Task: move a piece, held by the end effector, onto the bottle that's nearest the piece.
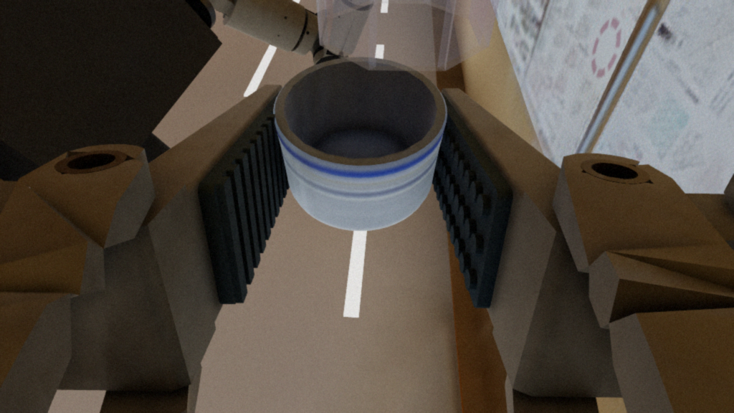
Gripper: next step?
Tilt the piece's back end 5.1° towards the camera, pivoting on its leading end. Move the piece 7 mm right and 2 mm towards the camera. Then guide it straight on.
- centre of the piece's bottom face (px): (360,104)
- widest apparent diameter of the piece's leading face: 174 px
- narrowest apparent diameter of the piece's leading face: 111 px
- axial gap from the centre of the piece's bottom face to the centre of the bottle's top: 15 mm
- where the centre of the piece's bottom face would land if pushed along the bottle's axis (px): (359,26)
